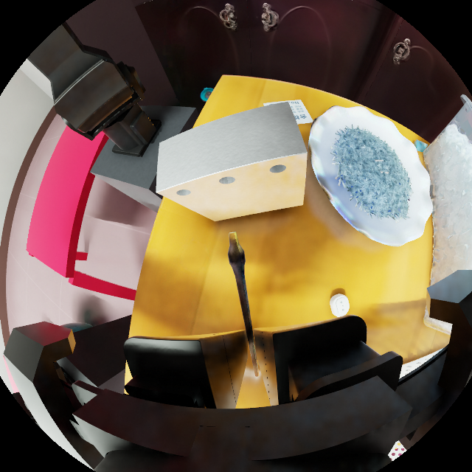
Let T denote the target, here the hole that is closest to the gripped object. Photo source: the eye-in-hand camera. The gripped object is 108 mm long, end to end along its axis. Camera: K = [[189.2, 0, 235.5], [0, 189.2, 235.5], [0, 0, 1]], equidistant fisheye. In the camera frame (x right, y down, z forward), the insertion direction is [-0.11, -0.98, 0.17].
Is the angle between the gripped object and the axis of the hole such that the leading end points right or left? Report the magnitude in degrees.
Left, 3.2°
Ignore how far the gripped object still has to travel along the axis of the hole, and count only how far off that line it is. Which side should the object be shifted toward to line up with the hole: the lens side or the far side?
the far side
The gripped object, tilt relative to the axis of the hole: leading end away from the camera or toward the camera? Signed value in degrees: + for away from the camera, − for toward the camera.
-17.2
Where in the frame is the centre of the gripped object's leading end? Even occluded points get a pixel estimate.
[232, 232]
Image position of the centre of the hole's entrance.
[227, 180]
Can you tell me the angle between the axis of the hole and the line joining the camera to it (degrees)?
63.0°
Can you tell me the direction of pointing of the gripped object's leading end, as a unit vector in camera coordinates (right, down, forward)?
[-0.16, -0.98, -0.13]
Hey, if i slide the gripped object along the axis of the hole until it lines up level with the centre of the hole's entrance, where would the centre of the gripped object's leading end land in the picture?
[226, 178]
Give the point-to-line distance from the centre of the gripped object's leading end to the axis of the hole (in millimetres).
2.1 mm
